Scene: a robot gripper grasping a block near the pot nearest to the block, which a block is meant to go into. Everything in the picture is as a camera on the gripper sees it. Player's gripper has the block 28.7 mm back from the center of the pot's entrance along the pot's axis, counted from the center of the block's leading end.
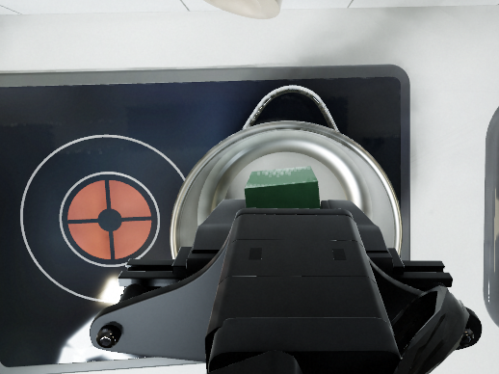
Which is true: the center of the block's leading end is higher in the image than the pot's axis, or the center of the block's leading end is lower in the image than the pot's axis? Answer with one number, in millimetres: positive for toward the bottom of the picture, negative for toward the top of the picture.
-22
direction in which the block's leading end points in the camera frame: [-0.06, -0.12, 0.99]
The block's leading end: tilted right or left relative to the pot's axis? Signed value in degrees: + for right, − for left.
1
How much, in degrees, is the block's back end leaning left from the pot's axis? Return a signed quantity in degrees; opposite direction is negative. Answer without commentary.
1
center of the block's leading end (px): [284, 208]
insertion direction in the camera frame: [-0.08, -0.10, 0.99]
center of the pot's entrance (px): [288, 237]
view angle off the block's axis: 14°
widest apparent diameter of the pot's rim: 222 px
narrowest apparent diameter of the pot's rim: 214 px
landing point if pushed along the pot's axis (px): [283, 195]
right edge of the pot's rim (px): [397, 235]
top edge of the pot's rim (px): [288, 127]
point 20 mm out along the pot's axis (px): [290, 250]
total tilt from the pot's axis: 1°
